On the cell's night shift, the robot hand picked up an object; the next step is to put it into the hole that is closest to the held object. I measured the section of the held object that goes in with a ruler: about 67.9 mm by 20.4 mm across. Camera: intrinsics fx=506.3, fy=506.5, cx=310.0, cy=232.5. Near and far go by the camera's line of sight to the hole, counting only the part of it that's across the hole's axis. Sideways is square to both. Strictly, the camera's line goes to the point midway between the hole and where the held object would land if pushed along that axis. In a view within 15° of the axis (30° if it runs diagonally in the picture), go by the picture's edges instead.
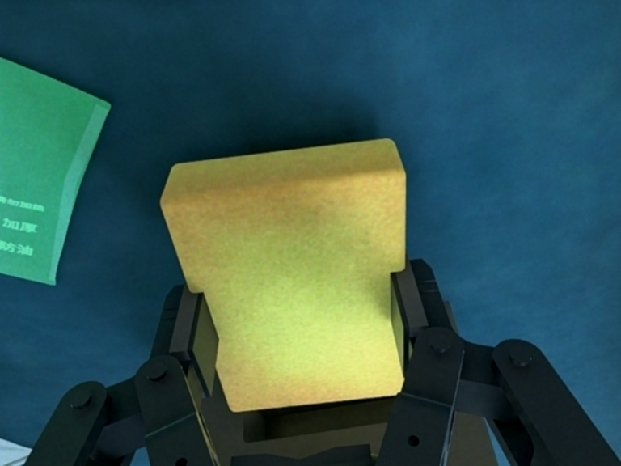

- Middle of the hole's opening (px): (325, 402)
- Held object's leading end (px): (315, 383)
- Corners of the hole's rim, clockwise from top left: (244, 388), (405, 362), (416, 417), (242, 444)
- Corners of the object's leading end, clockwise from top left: (234, 371), (395, 353), (404, 396), (230, 414)
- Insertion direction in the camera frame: [0.23, 0.67, 0.71]
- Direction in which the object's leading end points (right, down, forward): [0.12, 0.78, 0.61]
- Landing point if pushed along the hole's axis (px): (324, 402)
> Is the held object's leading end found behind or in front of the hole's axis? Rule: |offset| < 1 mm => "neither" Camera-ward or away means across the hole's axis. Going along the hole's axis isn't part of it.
neither
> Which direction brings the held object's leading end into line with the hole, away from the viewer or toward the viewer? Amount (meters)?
0.0002 m toward
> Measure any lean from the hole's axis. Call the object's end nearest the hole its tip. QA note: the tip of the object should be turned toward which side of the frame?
Right
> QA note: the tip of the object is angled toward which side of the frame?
Left
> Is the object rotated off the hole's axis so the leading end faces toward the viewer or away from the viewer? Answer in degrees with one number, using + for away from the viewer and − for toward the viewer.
-5
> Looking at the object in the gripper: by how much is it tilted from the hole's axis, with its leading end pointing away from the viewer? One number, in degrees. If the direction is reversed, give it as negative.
-5
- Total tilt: 10°
